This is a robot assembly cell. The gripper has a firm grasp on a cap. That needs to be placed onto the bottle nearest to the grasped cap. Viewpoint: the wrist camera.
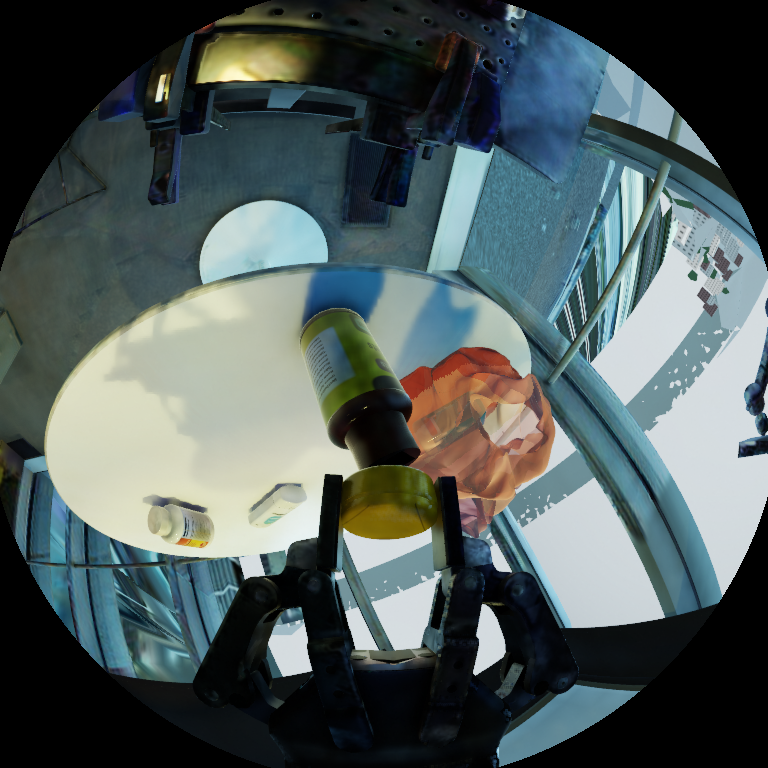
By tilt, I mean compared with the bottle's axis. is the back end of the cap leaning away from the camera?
no

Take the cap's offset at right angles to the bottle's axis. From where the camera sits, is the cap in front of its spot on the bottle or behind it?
in front

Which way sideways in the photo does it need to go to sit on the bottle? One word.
right

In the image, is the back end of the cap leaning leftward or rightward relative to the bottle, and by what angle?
Leftward, 18.1°
